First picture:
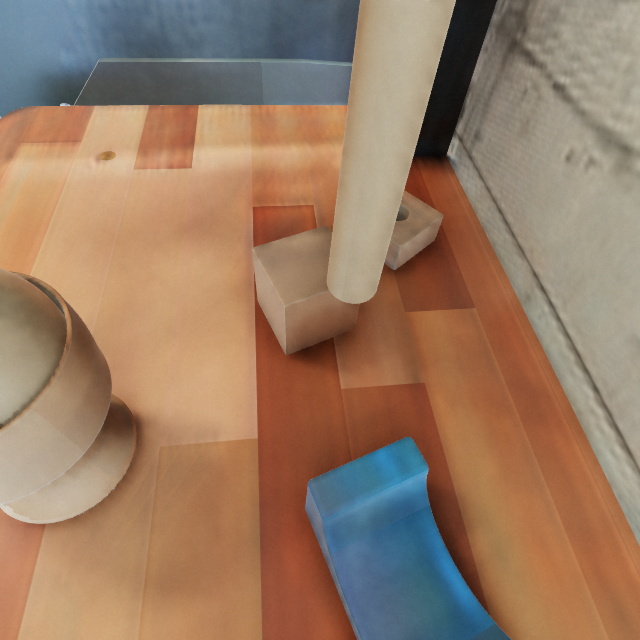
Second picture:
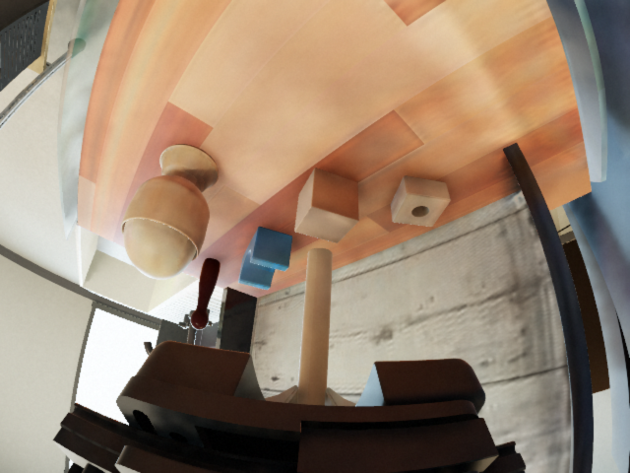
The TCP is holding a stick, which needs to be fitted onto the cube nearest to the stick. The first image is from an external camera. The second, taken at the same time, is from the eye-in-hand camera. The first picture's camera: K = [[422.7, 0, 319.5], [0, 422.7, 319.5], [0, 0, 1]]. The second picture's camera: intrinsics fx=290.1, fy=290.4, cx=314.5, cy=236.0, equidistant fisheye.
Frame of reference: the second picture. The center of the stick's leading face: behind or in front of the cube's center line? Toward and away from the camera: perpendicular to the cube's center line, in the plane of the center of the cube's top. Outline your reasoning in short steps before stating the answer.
The second picture: leading end at (320, 253), cube at (325, 226)
The first picture: leading end at (351, 284), cube at (307, 262)
Let g be the gap along the axis, d the offset away from the second picture's camera, and s the offset to the right in the second picture
s ≈ -2.2 mm
In the second picture it looks 16.8 mm out along the axis: 0.83 g + 0.56 d = 16.8
In the first picture it looks -6.1 mm out along the axis: 0.69 g - 0.48 d + 0.55 s = -6.1
Solving: g = 6.8 mm, d = 19.9 mm
Answer: Behind
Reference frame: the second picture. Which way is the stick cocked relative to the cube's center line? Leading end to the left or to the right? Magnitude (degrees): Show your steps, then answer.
Leading end at (320, 253)
50 mm back along its center line: (316, 332)
If it were straight, that would be at (315, 331)
The difference has a component of 1.5 px to the right
At about 1.79 px/mm, that's 1.5 / 1.79 = 0.8 mm
Its tail end leans asin(0.8 / 50) = 1° that way, so its leading end points to the left
Answer: Left, 1 degree
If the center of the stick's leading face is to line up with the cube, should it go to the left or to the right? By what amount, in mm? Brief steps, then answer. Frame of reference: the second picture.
Leading end at (320, 253), cube at (325, 226)
Gap along the axis ≈ 6.7 mm
Pushed straight on, it lands at (320, 244)
Its miss has a component of 3.7 px to the left
Scale that way ≈ 1.64 px/mm
Offset = 3.7 / 1.64 = 2.3 mm
Answer: Right, 2.3 mm
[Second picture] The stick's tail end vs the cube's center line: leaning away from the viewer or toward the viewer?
Away
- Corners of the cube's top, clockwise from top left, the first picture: (250, 246), (327, 223), (366, 277), (284, 306)
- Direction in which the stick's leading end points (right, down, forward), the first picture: [-0.08, 0.58, 0.81]
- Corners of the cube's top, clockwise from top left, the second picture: (311, 206), (359, 221), (337, 243), (293, 232)
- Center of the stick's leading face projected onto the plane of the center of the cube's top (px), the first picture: (349, 298)
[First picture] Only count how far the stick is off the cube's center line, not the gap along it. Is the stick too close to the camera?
Yes.
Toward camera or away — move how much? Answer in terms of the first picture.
13.8 mm away from the camera.
